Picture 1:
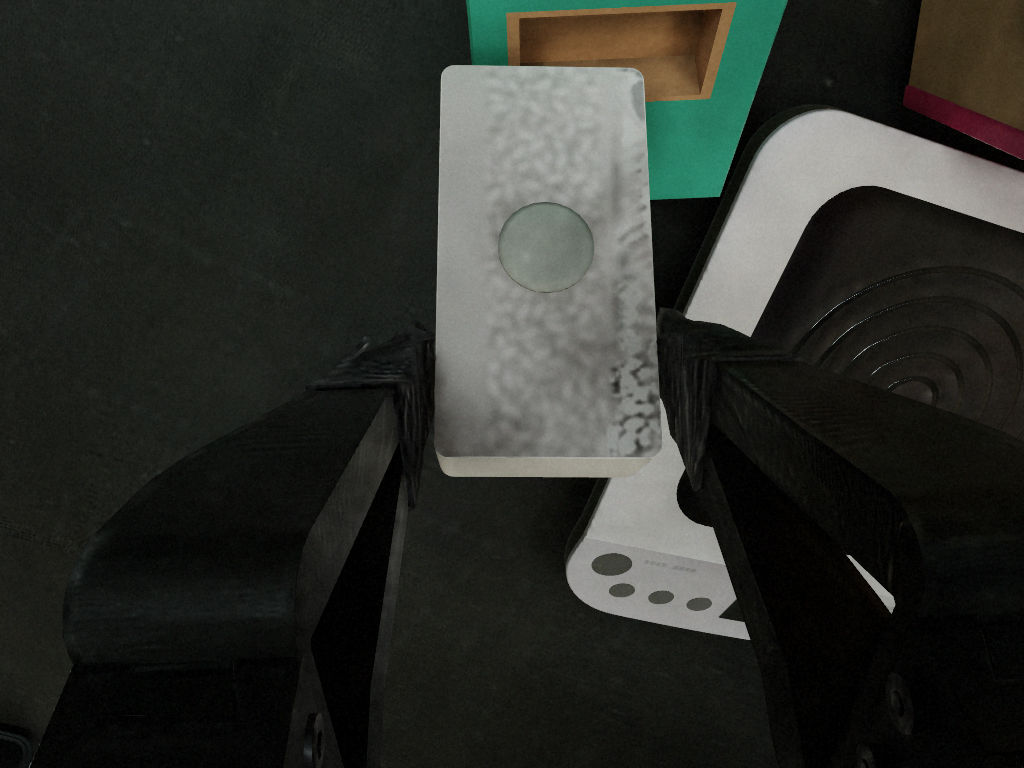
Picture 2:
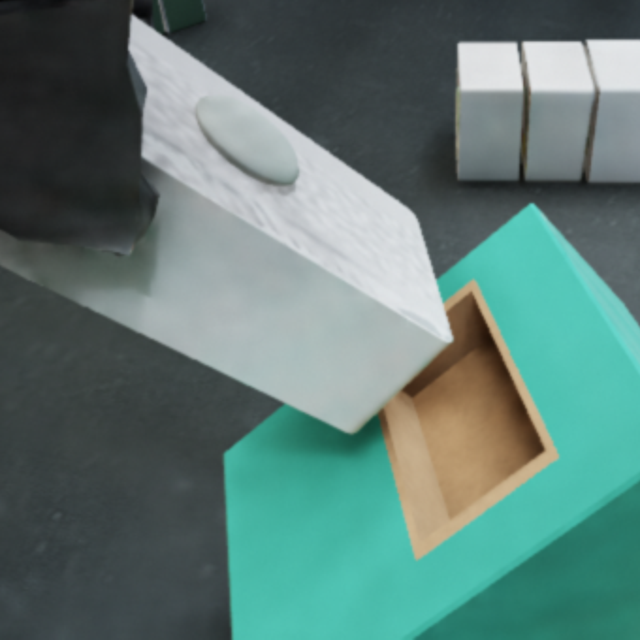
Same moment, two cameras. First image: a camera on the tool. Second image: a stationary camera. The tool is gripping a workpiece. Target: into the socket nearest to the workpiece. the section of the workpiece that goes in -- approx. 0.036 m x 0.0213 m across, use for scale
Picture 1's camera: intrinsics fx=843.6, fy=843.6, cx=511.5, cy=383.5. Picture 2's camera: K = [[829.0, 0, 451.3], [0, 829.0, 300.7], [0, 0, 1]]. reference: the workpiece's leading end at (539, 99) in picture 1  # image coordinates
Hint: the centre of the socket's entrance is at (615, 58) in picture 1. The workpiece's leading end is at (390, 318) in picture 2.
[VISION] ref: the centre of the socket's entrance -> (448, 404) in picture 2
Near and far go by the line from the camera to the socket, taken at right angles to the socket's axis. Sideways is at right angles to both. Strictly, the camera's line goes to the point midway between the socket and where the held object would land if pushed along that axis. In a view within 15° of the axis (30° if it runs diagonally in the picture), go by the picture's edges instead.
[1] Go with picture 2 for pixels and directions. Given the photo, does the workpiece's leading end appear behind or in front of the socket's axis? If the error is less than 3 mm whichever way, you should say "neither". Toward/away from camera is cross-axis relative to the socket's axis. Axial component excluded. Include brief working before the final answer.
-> Picture 2: leading end at (390, 318), socket at (448, 404)
Picture 1: leading end at (539, 99), socket at (615, 58)
Let g be the gap along the axis, d the offset away from picture 2's camera, and s the offset downward in picture 2
s ≈ -5.0 mm
In picture 2 it looks 15.7 mm out along the axis: 0.76 g + 0.65 d + 0.02 s = 15.7
In picture 1 it looks -15.0 mm across the axis (right is positive): -0.98 d + 0.2 s = -15.0
Solving: g = 8.6 mm, d = 14.3 mm
Answer: behind

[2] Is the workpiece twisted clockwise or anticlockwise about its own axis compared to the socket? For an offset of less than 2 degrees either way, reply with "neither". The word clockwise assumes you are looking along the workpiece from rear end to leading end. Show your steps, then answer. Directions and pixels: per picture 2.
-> Across its leading end, its midline runs from (348, 360) to (434, 273)
Matched to the socket, that would run from (348, 362) to (433, 271)
So it's rolled about 3° clockwise
Answer: clockwise

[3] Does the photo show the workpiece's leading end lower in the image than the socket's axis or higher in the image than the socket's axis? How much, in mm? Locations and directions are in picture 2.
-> higher, 5.0 mm

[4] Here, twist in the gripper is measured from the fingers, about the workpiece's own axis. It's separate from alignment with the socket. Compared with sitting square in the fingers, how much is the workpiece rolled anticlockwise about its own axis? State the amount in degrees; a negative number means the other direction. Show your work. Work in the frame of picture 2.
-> Across its leading end, its midline runs from (348, 360) to (434, 273)
Square in the fingers, that would run from (348, 361) to (434, 272)
So it's rolled about 1° clockwise
Answer: -1

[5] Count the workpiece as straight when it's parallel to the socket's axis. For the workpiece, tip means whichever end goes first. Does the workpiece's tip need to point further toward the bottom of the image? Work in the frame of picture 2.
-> Yes

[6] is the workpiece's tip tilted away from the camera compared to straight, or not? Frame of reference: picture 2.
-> no

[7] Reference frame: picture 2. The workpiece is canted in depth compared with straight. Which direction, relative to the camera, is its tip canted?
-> Toward the camera
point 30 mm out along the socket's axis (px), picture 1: (629, 188)
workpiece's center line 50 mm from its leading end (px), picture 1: (541, 353)
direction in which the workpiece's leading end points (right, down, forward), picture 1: [0.00, -0.97, 0.25]
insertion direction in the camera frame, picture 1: [-0.04, -0.92, 0.39]
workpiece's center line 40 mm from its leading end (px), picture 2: (166, 183)
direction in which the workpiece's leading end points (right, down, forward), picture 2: [0.71, 0.46, 0.52]
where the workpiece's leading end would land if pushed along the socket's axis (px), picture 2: (423, 345)
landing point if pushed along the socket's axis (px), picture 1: (537, 64)
